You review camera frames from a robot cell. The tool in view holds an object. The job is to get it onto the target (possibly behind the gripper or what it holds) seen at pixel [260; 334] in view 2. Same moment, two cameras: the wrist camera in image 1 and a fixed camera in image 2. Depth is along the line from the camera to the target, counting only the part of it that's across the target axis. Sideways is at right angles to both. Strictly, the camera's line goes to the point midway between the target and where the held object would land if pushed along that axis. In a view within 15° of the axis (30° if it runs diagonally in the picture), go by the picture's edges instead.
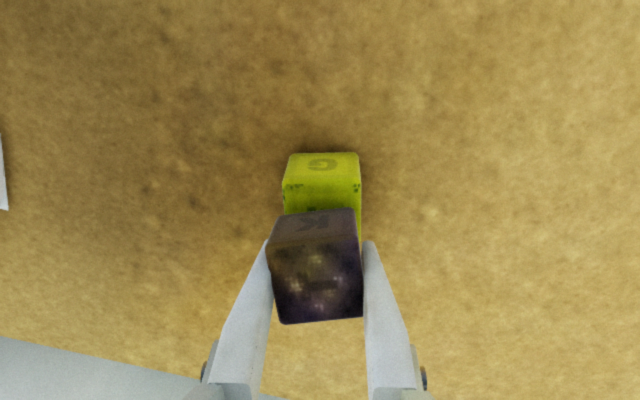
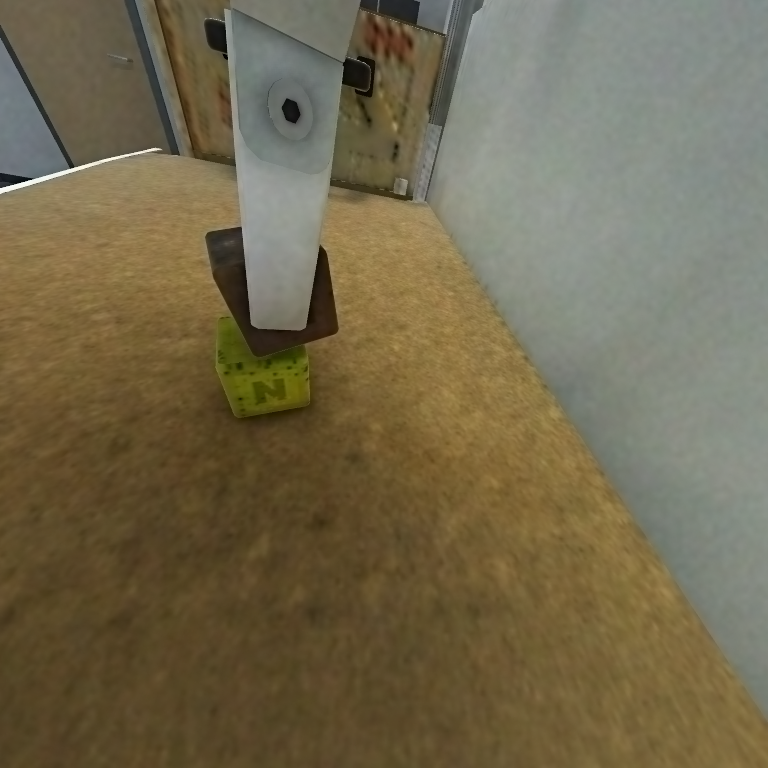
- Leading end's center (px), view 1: (320,245)
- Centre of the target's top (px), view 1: (322,216)
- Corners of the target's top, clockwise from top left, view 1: (282,183), (360,181), (359,246), (288,247)
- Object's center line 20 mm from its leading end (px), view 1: (318,264)
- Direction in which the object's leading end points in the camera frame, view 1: [0.04, -0.31, 0.95]
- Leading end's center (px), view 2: (289,324)
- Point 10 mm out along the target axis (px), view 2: (257,315)
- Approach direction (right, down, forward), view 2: [-0.17, 0.68, 0.71]
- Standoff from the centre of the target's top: 5.4 mm
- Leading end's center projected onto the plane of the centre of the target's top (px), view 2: (290,334)
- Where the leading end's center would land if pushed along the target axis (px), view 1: (320,238)

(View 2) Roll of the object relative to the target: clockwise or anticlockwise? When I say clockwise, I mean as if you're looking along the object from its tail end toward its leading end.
Anticlockwise

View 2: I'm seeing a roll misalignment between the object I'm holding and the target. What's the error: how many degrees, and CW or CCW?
6° CCW

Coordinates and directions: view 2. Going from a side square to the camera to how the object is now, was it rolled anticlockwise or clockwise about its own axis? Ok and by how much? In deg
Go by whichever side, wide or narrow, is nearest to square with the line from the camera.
Anticlockwise, 4°

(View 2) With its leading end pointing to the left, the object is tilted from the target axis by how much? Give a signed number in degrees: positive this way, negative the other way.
-10

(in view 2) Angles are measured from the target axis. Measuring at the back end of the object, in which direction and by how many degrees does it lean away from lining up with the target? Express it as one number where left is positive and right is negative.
+10°
